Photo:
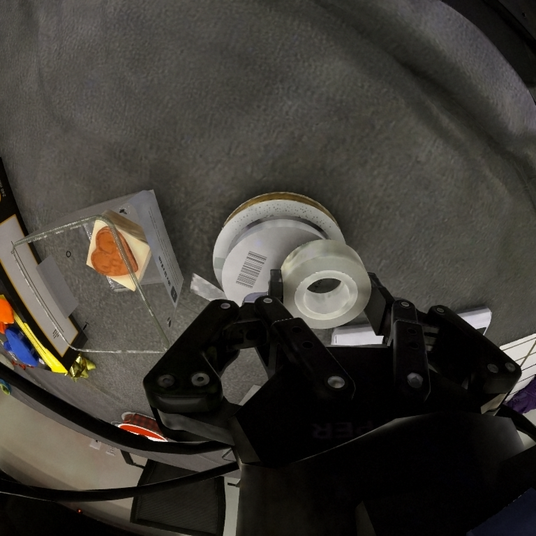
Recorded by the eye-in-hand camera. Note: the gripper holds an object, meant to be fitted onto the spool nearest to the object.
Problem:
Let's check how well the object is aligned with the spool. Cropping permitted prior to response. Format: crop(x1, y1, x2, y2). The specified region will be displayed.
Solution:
crop(140, 60, 450, 370)
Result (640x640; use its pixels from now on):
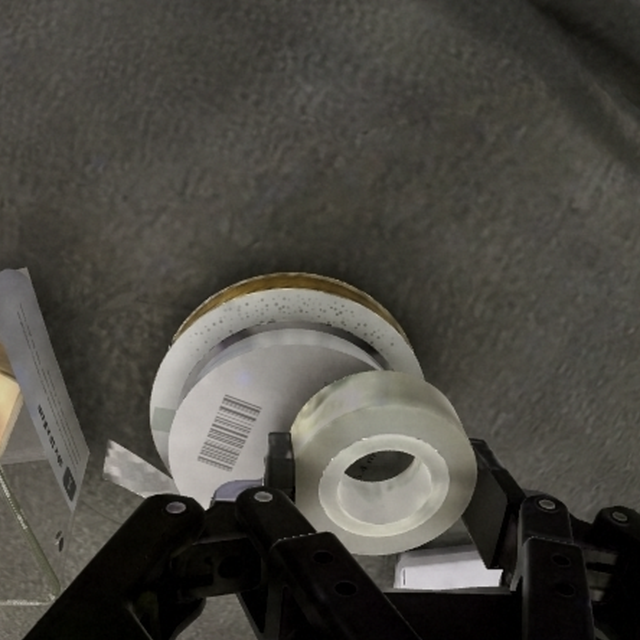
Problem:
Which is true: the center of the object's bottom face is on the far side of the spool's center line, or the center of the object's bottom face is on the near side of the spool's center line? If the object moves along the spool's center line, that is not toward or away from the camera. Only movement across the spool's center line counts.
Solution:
Near side
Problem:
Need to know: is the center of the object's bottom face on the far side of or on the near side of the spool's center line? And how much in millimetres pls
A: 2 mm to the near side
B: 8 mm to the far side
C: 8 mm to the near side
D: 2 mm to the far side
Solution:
C
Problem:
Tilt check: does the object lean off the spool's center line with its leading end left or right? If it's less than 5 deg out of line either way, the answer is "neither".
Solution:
neither
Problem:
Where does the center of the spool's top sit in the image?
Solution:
(294, 461)
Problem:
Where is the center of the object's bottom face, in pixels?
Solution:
(372, 448)
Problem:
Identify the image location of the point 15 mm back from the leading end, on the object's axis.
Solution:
(378, 478)
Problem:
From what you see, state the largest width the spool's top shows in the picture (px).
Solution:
252 px
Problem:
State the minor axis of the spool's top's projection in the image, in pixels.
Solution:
205 px
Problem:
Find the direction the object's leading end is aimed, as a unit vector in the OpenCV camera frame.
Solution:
[0.03, -0.55, 0.84]
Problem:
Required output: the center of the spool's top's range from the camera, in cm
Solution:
18.4 cm
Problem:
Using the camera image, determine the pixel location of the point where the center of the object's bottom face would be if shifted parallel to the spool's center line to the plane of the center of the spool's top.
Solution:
(368, 431)
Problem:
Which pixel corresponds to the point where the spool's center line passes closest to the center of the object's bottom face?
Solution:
(294, 478)
